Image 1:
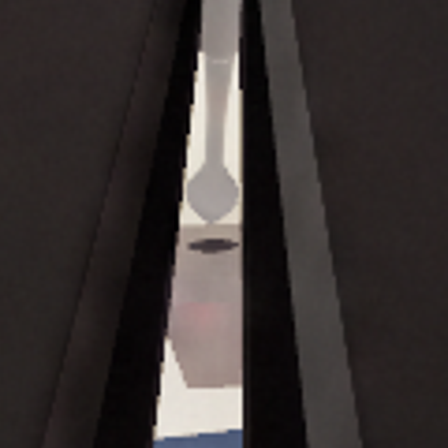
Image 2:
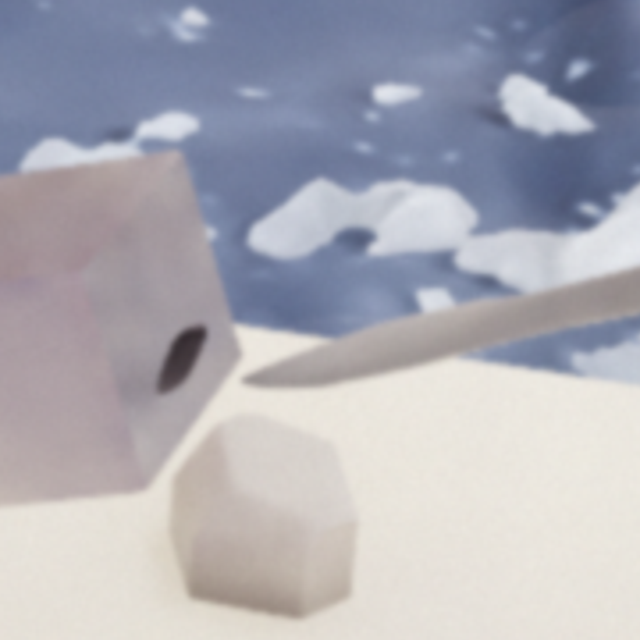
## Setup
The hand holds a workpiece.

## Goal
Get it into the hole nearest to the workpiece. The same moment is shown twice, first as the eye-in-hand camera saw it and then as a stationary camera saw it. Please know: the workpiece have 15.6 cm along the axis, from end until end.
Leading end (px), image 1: [210, 224]
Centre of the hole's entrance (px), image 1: [212, 245]
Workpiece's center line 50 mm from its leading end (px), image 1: [220, 37]
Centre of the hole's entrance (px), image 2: [181, 357]
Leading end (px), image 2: [242, 380]
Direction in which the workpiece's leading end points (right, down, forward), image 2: [-0.78, 0.22, 0.58]
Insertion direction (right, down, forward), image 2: [-0.91, 0.14, 0.40]
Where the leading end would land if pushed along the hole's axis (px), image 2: [190, 386]
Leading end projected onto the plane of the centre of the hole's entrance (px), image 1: [213, 235]

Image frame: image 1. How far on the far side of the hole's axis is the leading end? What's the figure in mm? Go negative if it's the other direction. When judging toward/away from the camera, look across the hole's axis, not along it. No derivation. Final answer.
+1.7

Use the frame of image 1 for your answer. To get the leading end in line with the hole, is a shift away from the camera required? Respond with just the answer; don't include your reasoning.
No

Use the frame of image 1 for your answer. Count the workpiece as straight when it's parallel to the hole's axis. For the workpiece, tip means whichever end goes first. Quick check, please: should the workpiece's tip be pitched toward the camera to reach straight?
Yes

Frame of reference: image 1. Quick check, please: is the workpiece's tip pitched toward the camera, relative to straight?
No

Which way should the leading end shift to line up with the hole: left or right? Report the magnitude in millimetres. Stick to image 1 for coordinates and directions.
Left, 0.6 mm
